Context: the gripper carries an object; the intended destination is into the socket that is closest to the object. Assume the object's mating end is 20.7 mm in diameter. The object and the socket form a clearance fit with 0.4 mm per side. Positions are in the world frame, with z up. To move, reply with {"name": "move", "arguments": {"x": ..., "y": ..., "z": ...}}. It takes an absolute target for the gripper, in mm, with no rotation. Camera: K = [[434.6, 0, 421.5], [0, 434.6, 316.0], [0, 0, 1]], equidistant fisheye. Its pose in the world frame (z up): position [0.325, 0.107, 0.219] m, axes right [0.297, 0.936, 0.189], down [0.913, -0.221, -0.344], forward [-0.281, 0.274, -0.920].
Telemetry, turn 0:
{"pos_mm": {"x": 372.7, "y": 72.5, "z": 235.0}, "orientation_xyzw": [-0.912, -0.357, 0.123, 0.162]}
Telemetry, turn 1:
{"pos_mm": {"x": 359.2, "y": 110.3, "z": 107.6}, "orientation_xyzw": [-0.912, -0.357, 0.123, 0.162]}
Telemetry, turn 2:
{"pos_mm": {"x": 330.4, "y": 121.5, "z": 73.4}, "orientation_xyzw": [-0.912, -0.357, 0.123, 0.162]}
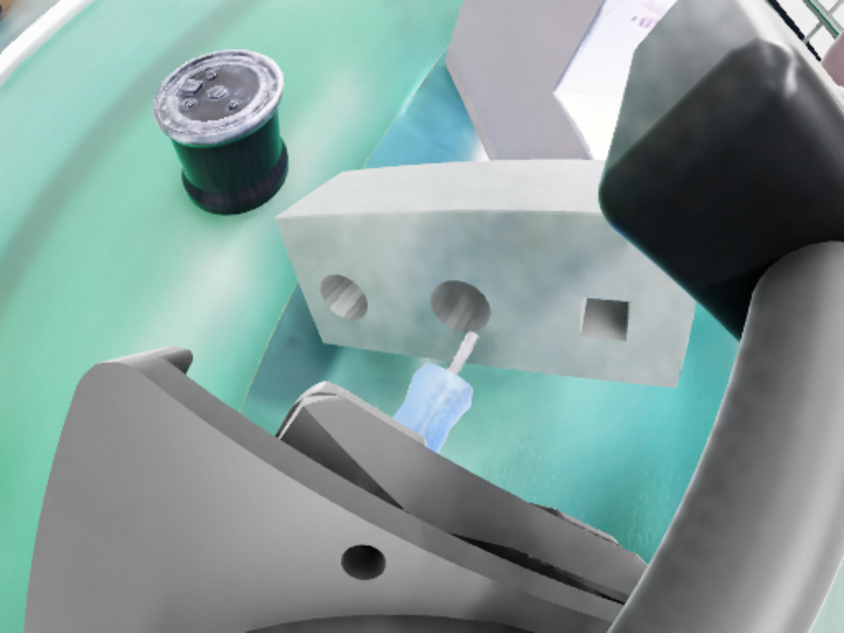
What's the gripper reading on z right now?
73.4 mm
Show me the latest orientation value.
[-0.912, -0.357, 0.123, 0.162]
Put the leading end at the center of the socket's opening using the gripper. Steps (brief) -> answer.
Now at {"x": 330.4, "y": 121.5, "z": 73.4}
Move by {"x": -10.5, "y": -0.9, "z": -1.2}
x: 330.4 - 10.5 = 319.9
y: 121.5 - 0.9 = 120.6
z: 73.4 - 1.2 = 72.2
=> {"name": "move", "arguments": {"x": 319.9, "y": 120.6, "z": 72.2}}
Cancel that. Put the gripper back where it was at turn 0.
{"name": "move", "arguments": {"x": 372.7, "y": 72.5, "z": 235.0}}
